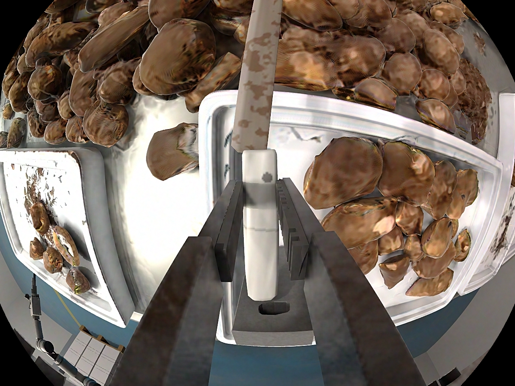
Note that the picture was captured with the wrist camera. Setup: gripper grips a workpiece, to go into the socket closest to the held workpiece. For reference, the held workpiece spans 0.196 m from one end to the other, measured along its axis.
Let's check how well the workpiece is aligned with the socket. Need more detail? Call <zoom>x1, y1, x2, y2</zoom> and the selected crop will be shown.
<zoom>200, 180, 340, 320</zoom>
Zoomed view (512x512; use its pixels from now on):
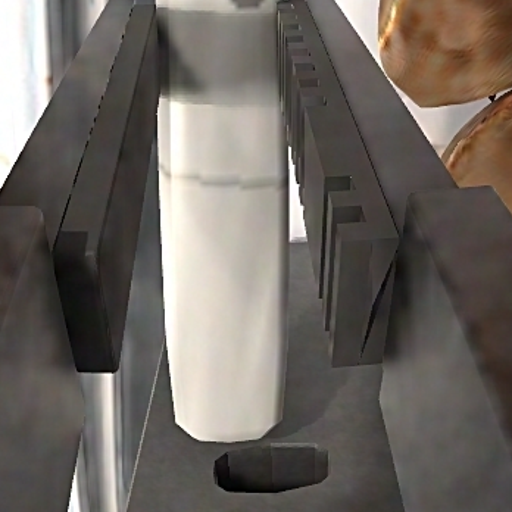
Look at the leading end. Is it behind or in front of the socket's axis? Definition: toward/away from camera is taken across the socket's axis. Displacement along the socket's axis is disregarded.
Behind
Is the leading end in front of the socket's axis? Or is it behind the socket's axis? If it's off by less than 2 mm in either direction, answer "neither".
neither
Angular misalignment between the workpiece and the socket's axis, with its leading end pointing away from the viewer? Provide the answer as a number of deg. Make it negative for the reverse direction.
-1
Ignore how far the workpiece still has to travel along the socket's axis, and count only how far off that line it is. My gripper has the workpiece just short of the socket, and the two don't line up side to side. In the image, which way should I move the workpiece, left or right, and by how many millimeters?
Right, 7.8 mm
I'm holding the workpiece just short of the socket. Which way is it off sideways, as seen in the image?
Left.
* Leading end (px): (228, 434)
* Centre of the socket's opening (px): (272, 467)
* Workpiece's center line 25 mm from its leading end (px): (228, 337)
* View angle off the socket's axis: 38 degrees
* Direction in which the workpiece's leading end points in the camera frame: [0.02, 0.95, 0.30]
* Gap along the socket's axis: 10.6 mm
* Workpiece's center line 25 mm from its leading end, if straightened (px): (218, 339)
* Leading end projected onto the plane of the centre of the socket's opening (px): (232, 466)
